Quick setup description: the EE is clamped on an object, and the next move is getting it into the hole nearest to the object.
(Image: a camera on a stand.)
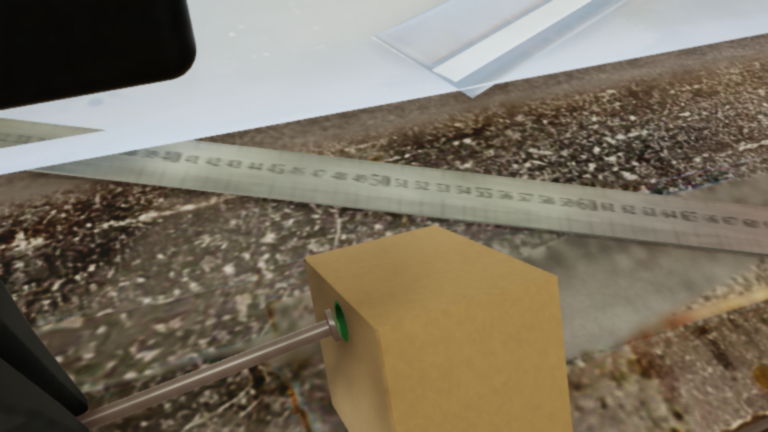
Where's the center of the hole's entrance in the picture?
[341, 321]
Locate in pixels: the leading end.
[339, 323]
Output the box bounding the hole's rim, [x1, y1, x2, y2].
[335, 303, 347, 339]
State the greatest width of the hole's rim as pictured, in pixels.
37
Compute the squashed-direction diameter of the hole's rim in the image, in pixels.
7
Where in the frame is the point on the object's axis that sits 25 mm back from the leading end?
[253, 356]
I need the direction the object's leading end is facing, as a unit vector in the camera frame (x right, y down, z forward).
[0.93, -0.35, 0.12]
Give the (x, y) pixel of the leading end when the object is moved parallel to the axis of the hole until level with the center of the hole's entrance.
[343, 322]
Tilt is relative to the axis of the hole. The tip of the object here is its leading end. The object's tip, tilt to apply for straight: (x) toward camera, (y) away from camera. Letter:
y
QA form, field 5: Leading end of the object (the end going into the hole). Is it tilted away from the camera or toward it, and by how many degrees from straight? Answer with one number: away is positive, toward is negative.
-12°
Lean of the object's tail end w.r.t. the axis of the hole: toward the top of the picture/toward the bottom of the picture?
down
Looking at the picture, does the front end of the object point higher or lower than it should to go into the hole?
higher
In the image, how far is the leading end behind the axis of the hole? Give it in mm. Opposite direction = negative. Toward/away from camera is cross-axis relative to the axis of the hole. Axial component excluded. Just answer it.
-2.4
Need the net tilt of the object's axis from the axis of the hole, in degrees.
13
